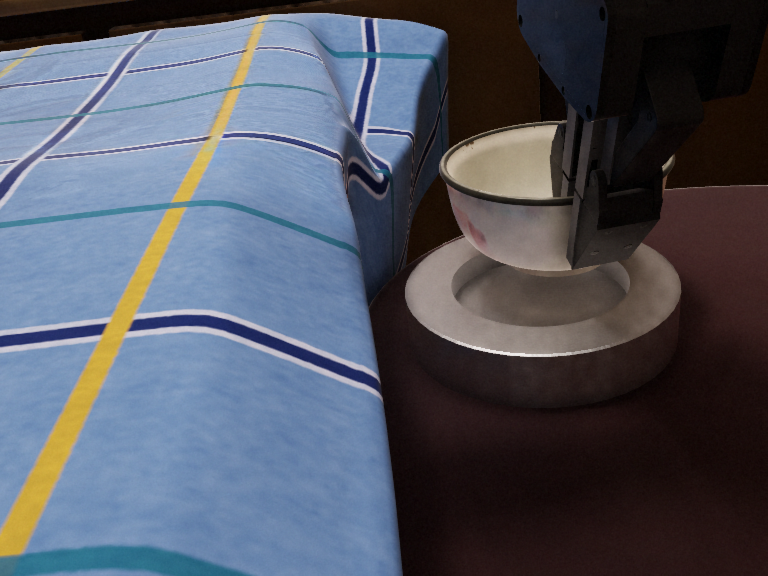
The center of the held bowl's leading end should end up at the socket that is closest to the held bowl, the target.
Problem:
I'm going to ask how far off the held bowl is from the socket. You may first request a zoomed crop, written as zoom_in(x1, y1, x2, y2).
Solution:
zoom_in(398, 100, 768, 470)
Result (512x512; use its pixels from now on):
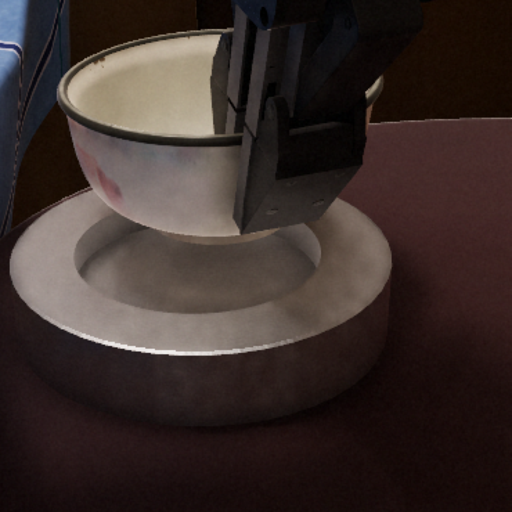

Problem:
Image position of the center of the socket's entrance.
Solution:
(194, 249)

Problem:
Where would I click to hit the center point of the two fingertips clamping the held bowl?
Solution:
(269, 200)

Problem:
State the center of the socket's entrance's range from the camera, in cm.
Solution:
40.3 cm

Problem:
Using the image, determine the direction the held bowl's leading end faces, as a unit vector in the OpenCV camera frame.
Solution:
[0.11, 0.88, 0.46]

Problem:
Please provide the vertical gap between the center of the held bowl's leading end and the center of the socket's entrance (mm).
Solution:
1.3

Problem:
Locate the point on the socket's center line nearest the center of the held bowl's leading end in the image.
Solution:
(194, 246)

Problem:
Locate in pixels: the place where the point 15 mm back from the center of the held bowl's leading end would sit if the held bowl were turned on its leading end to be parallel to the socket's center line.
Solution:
(216, 173)

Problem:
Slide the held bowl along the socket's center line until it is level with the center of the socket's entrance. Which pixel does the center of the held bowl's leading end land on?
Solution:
(217, 214)

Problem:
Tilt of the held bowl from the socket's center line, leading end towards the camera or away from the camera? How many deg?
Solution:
1° towards

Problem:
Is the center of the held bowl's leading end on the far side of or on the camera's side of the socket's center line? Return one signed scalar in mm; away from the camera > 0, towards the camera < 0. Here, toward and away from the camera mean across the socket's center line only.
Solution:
25.7

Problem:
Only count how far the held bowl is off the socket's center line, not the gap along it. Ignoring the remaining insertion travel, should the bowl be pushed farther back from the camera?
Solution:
No.
